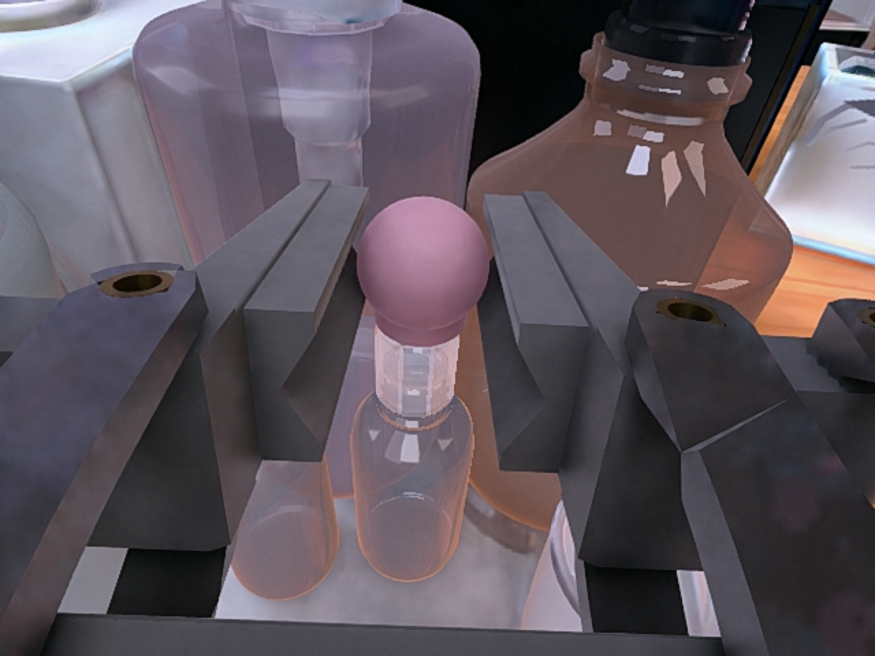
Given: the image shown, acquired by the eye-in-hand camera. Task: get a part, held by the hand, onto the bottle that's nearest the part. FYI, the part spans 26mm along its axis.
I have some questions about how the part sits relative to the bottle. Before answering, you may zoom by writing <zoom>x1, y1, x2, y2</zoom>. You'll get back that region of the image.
<zoom>330, 160, 600, 430</zoom>
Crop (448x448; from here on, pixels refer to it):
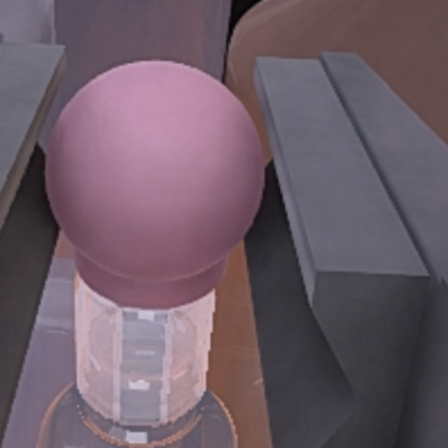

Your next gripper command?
It's lined up and straight, so push it straight on.

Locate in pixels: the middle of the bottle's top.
(147, 268)

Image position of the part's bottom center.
(150, 257)

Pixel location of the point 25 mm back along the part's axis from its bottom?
(159, 81)

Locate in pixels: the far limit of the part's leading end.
(152, 210)

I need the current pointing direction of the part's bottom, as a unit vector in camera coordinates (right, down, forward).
[-0.06, 0.74, 0.67]

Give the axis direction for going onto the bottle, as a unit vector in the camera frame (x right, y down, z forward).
[-0.06, 0.74, 0.67]

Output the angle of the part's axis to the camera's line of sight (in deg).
49.1°

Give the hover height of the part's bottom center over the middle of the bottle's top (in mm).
2 mm

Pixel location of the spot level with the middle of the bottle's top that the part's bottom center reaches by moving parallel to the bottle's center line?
(150, 267)

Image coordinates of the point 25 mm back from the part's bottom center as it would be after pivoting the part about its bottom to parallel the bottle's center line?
(159, 82)
